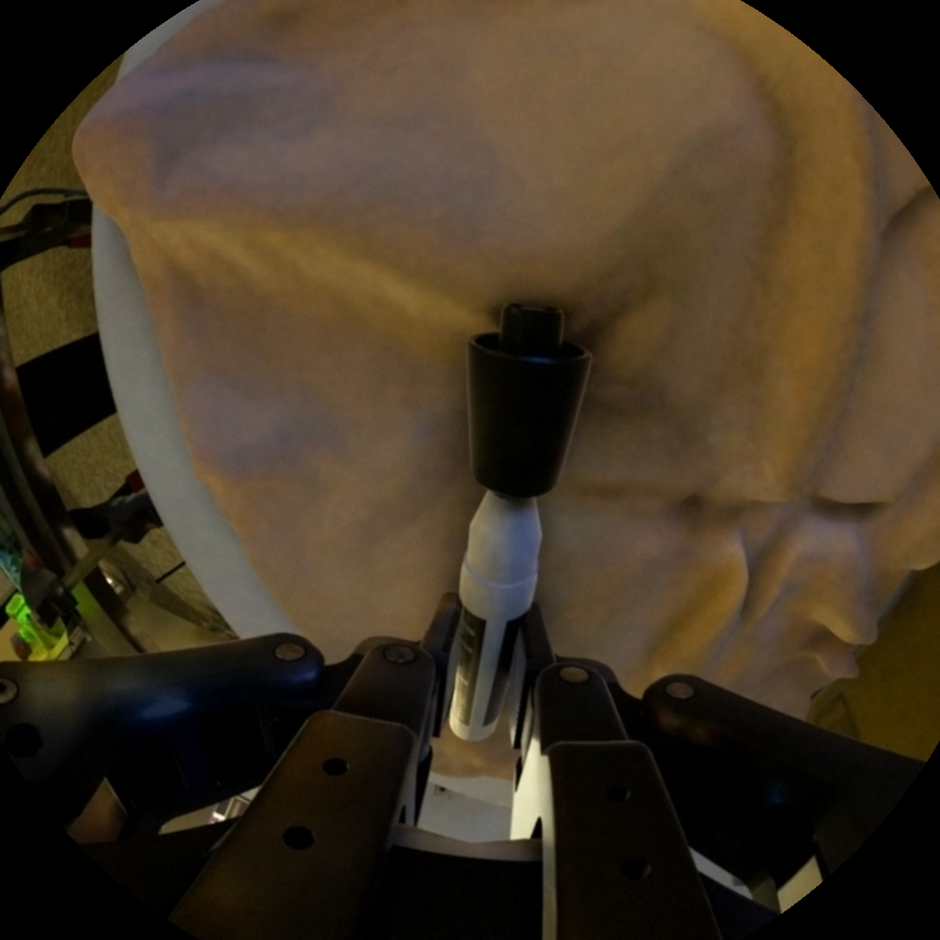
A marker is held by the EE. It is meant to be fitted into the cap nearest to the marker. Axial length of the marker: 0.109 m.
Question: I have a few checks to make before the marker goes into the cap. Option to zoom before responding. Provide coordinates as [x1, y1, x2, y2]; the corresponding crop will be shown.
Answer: [430, 400, 690, 660]
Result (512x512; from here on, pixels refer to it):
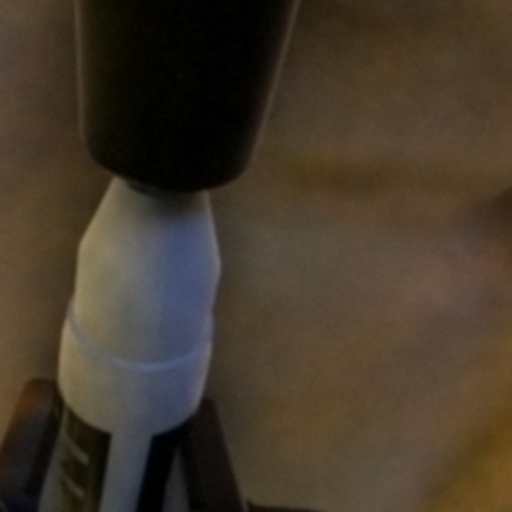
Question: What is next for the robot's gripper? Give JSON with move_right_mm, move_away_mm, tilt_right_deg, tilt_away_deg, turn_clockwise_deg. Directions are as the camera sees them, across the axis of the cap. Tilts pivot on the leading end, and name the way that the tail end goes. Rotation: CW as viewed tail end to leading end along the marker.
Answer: {"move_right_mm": 0.2, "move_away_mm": -0.1, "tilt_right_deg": 0, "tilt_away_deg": 1, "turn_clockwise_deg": 0}
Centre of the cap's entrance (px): (167, 143)
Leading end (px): (162, 174)
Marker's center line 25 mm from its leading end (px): (134, 359)
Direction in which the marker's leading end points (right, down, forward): [0.06, -0.86, -0.50]
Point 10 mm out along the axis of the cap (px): (156, 230)
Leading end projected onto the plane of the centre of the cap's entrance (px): (166, 142)
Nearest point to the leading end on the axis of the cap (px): (163, 174)
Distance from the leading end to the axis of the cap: 0.2 mm
